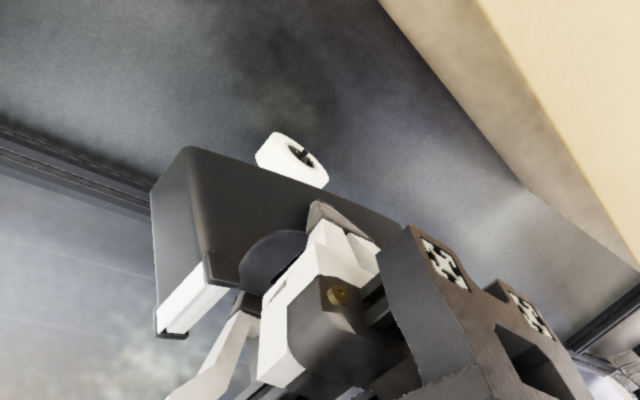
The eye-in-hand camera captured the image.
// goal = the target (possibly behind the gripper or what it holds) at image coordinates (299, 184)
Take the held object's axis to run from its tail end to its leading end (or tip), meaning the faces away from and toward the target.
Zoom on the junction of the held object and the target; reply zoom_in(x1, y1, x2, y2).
zoom_in(80, 10, 470, 400)
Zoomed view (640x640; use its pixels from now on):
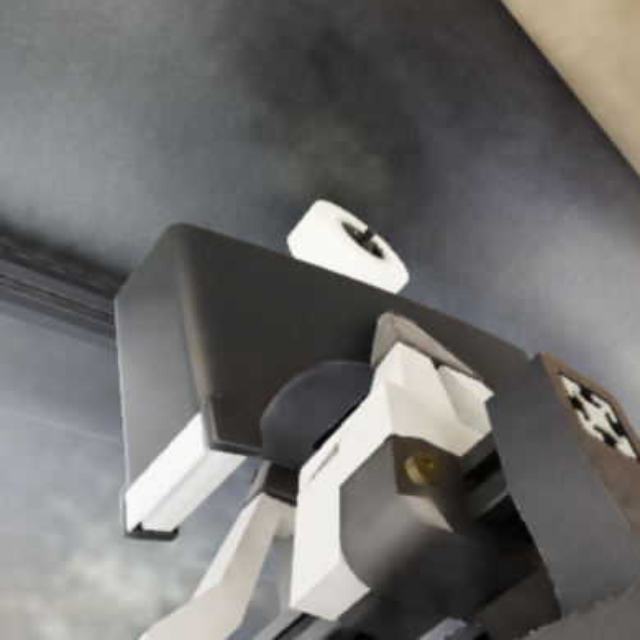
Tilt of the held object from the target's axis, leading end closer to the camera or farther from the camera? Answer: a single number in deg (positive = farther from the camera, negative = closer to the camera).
-14
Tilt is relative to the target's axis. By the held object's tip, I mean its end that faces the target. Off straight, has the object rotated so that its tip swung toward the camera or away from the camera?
Toward the camera
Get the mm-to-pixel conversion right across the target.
2.6
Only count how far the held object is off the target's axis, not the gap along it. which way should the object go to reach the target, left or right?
right
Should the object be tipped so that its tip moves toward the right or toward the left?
Its tip should move toward the right.
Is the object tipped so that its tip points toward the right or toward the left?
Its tip points toward the left.
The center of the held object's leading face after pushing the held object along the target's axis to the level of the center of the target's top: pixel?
(342, 292)
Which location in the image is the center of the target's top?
(360, 286)
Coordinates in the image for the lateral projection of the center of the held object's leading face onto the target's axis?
(376, 337)
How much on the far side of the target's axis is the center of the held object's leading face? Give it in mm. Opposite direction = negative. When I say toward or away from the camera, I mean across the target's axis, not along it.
+0.7
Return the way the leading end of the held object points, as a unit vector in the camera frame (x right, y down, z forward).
[-0.33, -0.69, 0.65]
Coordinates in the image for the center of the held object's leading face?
(356, 345)
